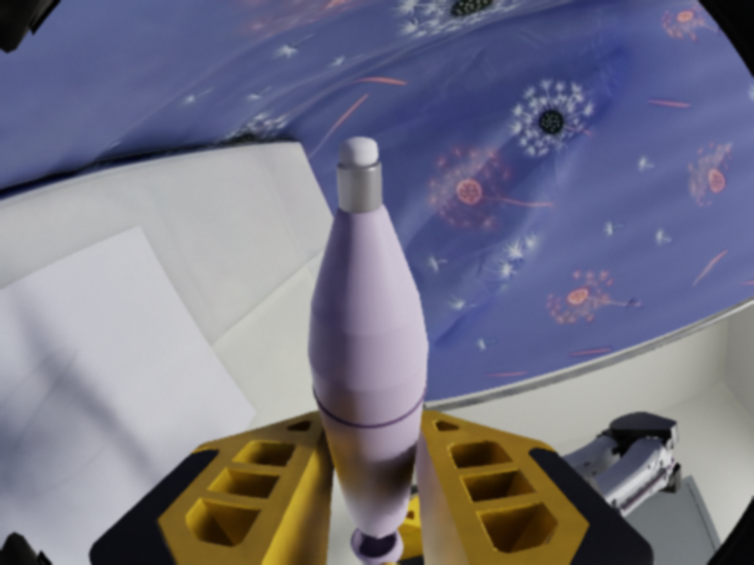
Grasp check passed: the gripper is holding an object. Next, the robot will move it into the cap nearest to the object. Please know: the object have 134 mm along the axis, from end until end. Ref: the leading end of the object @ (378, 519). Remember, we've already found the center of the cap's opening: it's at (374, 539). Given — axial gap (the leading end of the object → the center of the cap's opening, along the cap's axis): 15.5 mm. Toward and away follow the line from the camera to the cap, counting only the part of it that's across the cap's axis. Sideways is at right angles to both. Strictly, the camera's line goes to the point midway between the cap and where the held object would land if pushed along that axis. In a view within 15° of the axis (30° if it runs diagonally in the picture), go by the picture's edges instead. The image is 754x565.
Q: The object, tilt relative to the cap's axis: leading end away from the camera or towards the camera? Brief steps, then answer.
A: Leading end at (378, 519)
50 mm back along its center line: (374, 468)
If it were straight, that would be at (348, 444)
The difference has a component of 28.8 px towards the camera
At about 2.61 px/mm, that's 28.8 / 2.61 = 11.0 mm
Its tail end leans asin(11.0 / 50) = 13° that way, so its leading end points away from the camera
Answer: away

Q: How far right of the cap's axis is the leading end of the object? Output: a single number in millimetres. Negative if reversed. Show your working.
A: Leading end at (378, 519), cap at (374, 539)
Gap along the axis ≈ 15.5 mm
Pushed straight in, it lands at (384, 534)
Its miss has a component of 11.2 px right
Scale that way ≈ 2.34 px/mm
Offset = 11.2 / 2.34 = 4.8 mm
Answer: 4.8

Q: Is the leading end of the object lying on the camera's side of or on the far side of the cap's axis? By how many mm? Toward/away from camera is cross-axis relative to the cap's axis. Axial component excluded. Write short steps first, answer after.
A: Leading end at (378, 519), cap at (374, 539)
Gap along the axis ≈ 15.5 mm
Pushed straight in, it lands at (384, 534)
Its miss has a component of 0.7 px away from the camera
Scale that way ≈ 1.96 px/mm
Offset = 0.7 / 1.96 = 0.4 mm
Answer: 0.4 mm to the far side

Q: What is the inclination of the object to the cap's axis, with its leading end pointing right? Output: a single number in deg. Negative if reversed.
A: -5

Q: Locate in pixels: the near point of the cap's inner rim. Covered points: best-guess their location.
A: (382, 556)

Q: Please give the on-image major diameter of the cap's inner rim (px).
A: 43

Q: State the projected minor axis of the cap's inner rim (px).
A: 36

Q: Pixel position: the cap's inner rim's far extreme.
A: (367, 523)

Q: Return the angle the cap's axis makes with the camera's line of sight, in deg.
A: 26

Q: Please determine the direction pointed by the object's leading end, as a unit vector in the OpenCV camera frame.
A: [0.02, 0.83, 0.56]

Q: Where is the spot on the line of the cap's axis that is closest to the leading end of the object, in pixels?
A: (367, 524)
